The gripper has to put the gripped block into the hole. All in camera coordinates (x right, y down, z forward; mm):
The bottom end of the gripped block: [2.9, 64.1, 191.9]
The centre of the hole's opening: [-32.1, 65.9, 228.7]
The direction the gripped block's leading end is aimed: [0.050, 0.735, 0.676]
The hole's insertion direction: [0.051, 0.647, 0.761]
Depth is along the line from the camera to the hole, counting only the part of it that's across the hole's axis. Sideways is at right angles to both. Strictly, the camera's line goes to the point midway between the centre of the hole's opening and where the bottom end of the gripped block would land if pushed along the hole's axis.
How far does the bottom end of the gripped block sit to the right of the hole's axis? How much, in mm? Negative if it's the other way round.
29

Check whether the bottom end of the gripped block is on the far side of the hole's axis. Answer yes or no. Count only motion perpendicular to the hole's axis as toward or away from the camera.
No

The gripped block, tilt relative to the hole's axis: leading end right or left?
Left

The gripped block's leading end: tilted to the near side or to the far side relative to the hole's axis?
Near side
